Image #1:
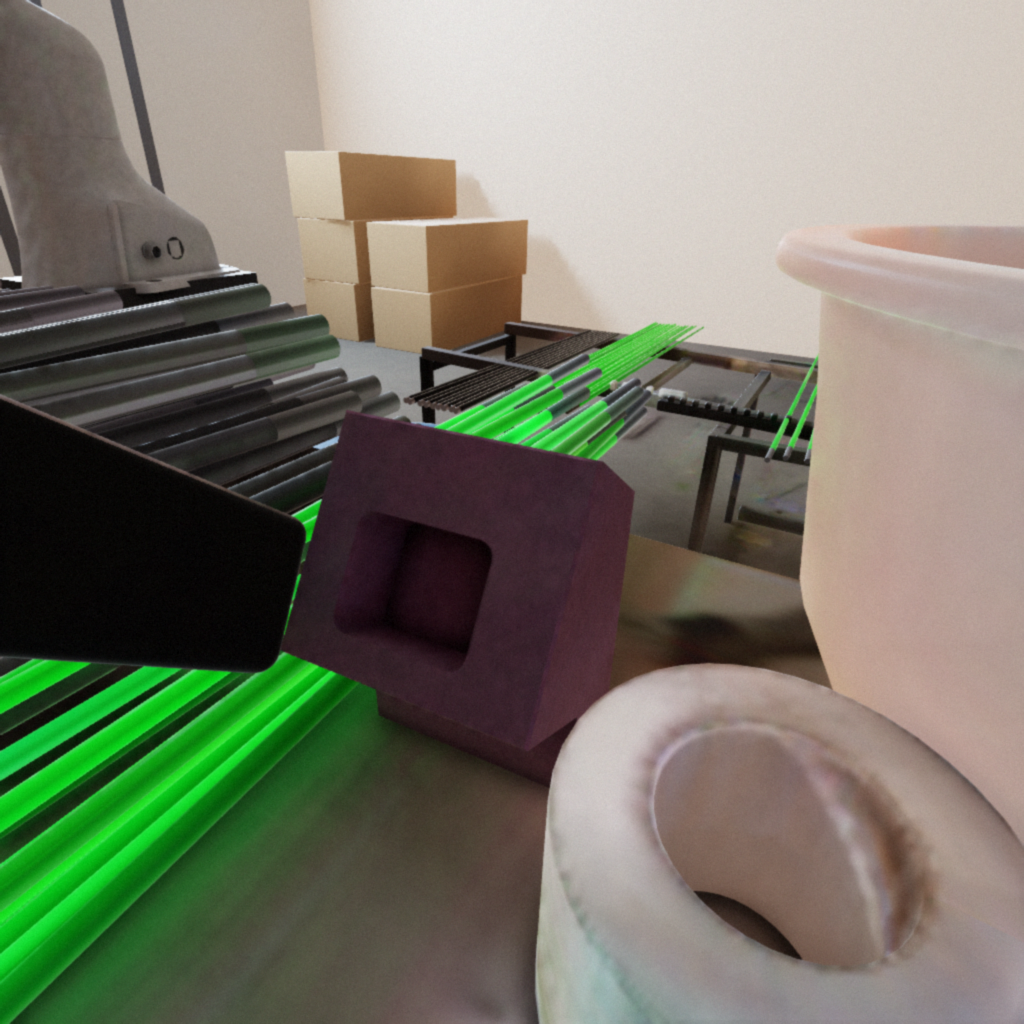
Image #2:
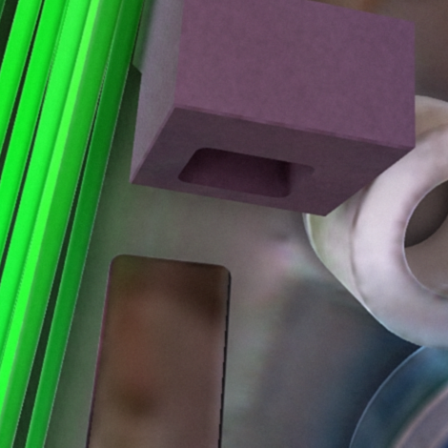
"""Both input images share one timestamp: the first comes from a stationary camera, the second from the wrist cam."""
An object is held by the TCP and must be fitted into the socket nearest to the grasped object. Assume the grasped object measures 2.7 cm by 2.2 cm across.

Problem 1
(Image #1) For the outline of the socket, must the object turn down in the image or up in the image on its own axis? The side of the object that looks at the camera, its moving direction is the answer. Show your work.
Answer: Across its leading end, its midline runs from (210, 660) to (247, 520)
Matched to the socket, that would run from (201, 657) to (256, 522)
So it's rolled about 10° up in the image
Answer: Down
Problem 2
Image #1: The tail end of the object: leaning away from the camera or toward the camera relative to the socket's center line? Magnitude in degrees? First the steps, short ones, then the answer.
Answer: Leading end at (229, 588)
20 mm back along its center line: (102, 559)
If it were straight, that would be at (97, 586)
The difference has a component of 0.7 px toward the camera
At about 5.84 px/mm, that's 0.7 / 5.84 = 0.1 mm
Its tail end leans asin(0.1 / 20) = 0° that way
Answer: 0°
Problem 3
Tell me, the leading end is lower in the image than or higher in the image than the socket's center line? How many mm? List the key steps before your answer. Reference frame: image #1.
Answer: Leading end at (229, 588), socket at (409, 587)
Gap along the axis ≈ 25.8 mm
Pushed straight in, it lands at (336, 590)
Its miss has a component of 4.4 px down in the image
Scale that way ≈ 5.5 px/mm
Offset = 4.4 / 5.5 = 0.8 mm
Answer: Lower, 0.8 mm
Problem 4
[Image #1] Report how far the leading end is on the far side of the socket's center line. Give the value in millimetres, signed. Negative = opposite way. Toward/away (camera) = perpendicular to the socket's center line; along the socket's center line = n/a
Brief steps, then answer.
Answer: Image #1: leading end at (229, 588), socket at (409, 587)
Image #2: leading end at (169, 274), socket at (244, 174)
Let g be the gap along the axis, d the offset away from image #1's camera, and s the offset downward in image #1
s ≈ 0.8 mm
In image #1 it looks 26.3 mm out along the axis: 0.5 g + 0.86 d - 0.01 s = 26.3
In image #2 it looks 24.1 mm out along the axis: 0.93 g - 0.01 d + 0.37 s = 24.1
Solving: g = 25.8 mm, d = 15.6 mm
Answer: 15.6
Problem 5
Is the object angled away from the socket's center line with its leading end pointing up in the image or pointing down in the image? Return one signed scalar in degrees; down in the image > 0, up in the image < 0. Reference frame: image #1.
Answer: 9
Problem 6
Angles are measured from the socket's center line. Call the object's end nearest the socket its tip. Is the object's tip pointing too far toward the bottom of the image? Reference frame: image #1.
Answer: Yes
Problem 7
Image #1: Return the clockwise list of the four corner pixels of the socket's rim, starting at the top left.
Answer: (362, 507), (496, 544), (460, 677), (329, 627)
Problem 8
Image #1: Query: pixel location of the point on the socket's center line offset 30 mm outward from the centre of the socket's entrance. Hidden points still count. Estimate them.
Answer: (294, 584)
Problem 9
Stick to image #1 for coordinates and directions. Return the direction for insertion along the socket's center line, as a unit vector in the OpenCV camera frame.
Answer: [0.36, 0.13, 0.93]
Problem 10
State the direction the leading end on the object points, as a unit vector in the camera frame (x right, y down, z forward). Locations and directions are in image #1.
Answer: [0.34, 0.28, 0.90]
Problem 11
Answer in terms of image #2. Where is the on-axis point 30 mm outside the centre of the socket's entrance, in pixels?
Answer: (235, 298)
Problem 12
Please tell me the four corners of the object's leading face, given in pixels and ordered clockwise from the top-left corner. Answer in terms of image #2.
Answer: (112, 248), (231, 261), (220, 298), (112, 286)
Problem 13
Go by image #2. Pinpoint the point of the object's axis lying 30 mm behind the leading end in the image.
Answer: (156, 404)
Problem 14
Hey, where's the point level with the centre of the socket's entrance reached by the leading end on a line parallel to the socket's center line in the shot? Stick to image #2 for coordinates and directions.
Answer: (179, 170)
